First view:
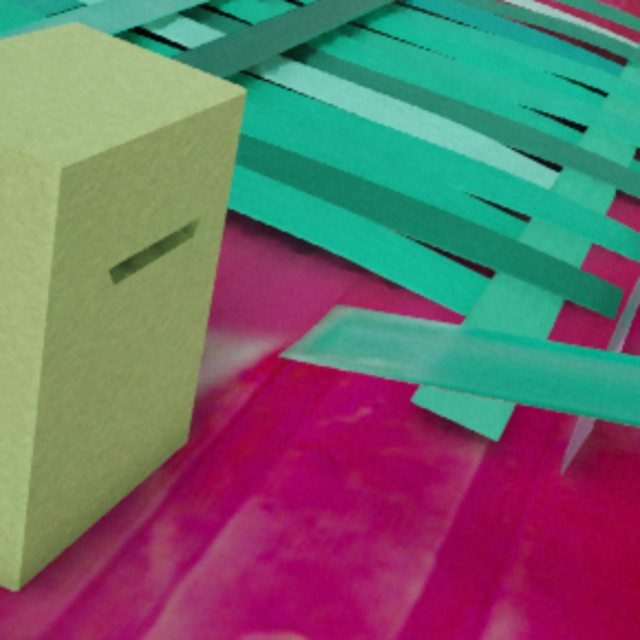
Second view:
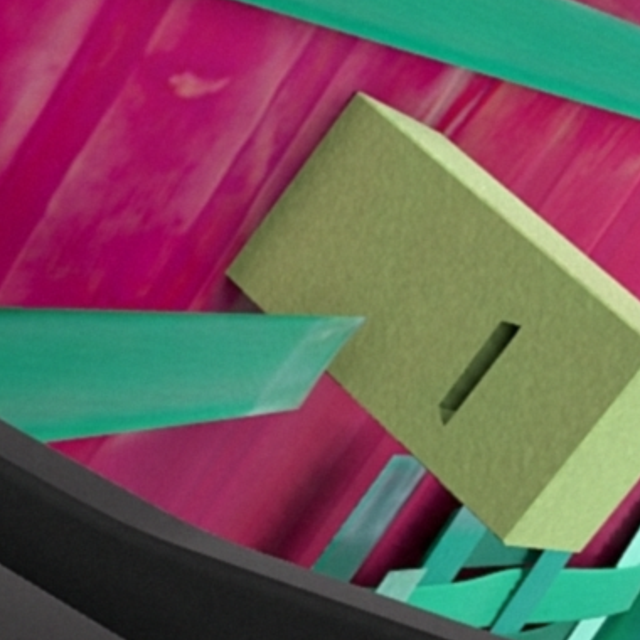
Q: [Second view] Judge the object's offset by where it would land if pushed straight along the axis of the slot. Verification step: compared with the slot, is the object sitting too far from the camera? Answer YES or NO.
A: YES
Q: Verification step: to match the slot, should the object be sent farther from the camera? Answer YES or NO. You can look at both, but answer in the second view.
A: NO
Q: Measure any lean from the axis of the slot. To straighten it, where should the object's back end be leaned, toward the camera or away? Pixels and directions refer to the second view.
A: It should be leaned away from the camera.
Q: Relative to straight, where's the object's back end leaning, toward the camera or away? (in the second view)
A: It's leaning toward the camera.
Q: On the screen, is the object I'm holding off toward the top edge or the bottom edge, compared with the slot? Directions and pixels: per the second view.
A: bottom
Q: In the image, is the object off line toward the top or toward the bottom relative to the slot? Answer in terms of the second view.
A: Toward the bottom
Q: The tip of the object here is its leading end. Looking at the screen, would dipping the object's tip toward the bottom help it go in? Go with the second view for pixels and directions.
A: Yes
